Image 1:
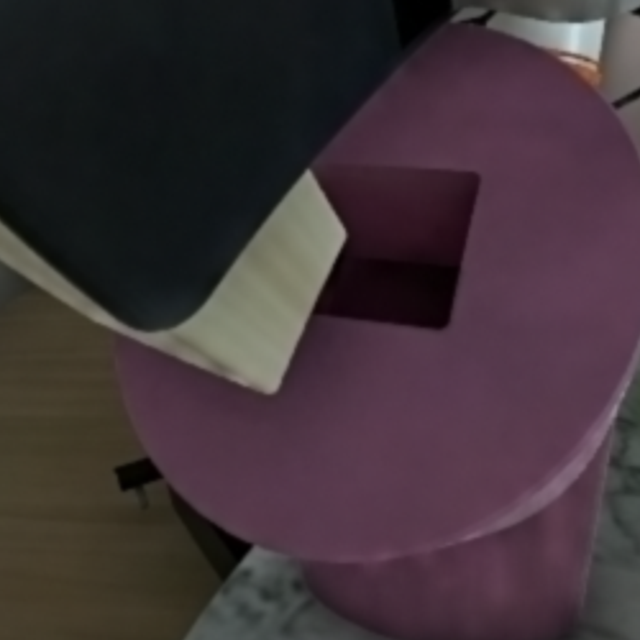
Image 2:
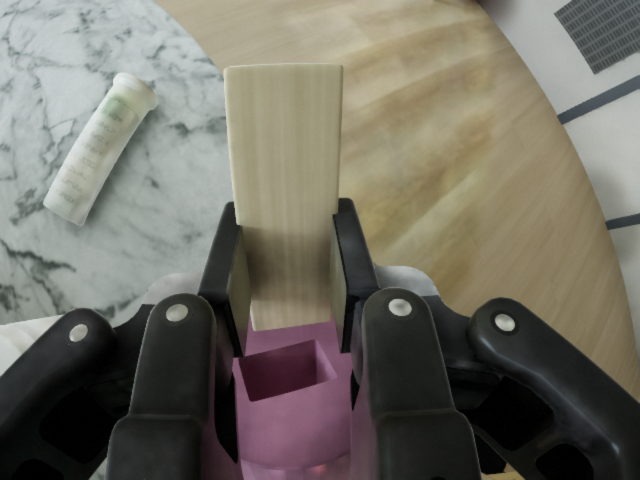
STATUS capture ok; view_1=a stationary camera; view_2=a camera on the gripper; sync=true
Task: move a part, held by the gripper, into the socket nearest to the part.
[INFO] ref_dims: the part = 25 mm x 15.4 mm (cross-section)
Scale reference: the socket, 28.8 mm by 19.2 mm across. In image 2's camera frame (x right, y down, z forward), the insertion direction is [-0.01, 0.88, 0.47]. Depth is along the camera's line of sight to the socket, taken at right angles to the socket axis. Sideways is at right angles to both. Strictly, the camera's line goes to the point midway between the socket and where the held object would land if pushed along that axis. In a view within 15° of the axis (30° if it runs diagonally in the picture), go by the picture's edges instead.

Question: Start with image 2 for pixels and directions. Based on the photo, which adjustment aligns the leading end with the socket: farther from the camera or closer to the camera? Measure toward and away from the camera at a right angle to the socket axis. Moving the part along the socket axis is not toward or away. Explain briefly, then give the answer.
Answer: Image 2: leading end at (289, 310), socket at (285, 368)
Image 1: leading end at (206, 278), socket at (345, 236)
Let g be the gap along the axis, d the offset away from image 2's camera, and s the offset to the right in image 2
s ≈ 2.8 mm
In image 2 it looks 18.8 mm out along the axis: 0.63 g + 0.77 d - 0.02 s = 18.8
In image 1 it looks 5.5 mm out along the axis: 0.57 g - 0.37 d + 0.74 s = 5.5
Solving: g = 14.3 mm, d = 12.8 mm
=> closer

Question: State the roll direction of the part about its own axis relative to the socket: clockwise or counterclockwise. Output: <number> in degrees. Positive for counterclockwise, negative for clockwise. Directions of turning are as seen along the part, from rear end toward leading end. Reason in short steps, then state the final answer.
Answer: Across its leading end, its midline runs from (251, 315) to (326, 305)
Matched to the socket, that would run from (252, 319) to (325, 301)
So it's rolled about 9° clockwise
=> -9

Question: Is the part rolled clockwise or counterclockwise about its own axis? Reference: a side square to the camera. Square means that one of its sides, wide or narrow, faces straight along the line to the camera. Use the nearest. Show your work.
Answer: Across its leading end, its midline runs from (251, 315) to (326, 305)
Square to the camera, that would run from (251, 312) to (327, 308)
So it's rolled about 6° counterclockwise
=> counterclockwise

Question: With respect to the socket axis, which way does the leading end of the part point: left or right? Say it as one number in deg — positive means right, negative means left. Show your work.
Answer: Leading end at (289, 310)
50 mm back along its center line: (282, 161)
If it were straight, that would be at (282, 157)
The difference has a component of 0.1 px left
At about 4.0 px/mm, that's 0.1 / 4.0 = 0.0 mm
Its rear end leans asin(0.0 / 50) = 0° that way
=> 0

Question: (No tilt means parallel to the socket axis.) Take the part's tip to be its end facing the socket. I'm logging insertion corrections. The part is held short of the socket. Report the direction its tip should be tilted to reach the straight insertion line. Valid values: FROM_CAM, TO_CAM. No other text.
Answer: TO_CAM
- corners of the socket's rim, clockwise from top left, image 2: (237, 358), (316, 338), (338, 377), (250, 402)
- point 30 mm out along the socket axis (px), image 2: (279, 297)
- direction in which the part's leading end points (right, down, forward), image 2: [-0.02, 0.85, 0.53]
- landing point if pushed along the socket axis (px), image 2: (291, 340)
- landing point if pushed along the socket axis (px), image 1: (274, 326)

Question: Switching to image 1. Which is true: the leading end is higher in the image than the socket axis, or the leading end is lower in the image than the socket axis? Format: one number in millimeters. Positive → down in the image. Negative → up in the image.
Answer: 12.9

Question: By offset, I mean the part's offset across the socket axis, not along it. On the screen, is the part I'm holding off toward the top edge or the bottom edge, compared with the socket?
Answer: bottom
